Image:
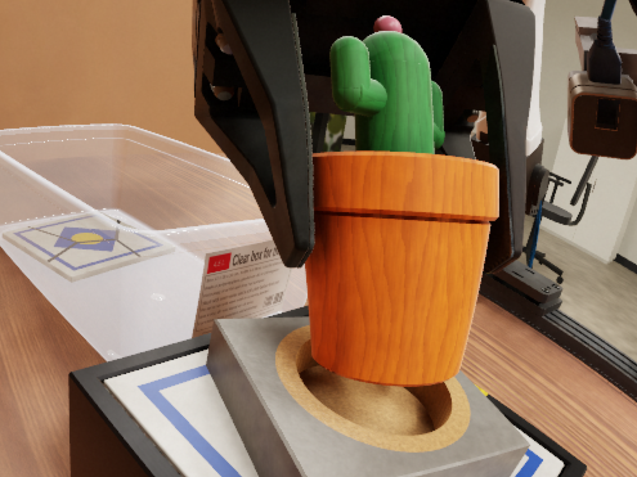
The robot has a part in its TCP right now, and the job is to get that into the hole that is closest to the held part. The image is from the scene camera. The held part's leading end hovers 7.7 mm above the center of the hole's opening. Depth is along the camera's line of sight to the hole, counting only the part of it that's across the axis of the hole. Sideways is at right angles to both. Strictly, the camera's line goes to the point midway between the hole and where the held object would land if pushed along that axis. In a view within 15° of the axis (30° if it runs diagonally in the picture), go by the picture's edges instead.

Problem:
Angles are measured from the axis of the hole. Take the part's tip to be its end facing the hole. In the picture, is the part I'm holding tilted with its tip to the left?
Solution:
No
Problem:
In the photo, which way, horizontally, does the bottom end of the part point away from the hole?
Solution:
Right
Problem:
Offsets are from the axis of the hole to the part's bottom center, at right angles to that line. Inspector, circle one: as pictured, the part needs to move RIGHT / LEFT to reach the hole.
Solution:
Left
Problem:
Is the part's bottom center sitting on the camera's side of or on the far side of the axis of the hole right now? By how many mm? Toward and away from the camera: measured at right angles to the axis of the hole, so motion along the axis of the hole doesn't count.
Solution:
Camera's side, 2 mm
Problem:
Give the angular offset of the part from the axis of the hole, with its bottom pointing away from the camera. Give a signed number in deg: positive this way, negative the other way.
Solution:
-11.0
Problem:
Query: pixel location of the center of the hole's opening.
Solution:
(376, 377)
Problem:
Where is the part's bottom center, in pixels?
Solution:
(385, 360)
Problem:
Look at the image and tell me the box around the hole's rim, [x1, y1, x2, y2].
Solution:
[295, 332, 452, 435]
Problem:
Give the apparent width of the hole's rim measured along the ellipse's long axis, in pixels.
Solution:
165 px
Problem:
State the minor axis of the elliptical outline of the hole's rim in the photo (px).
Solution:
88 px
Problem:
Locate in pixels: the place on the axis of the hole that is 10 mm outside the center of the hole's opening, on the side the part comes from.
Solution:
(386, 350)
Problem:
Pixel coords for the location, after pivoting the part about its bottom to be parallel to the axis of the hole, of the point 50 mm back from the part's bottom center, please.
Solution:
(440, 194)
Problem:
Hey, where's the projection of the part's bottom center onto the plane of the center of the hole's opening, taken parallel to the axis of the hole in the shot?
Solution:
(377, 382)
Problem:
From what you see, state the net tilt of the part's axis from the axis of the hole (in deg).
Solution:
18.3°
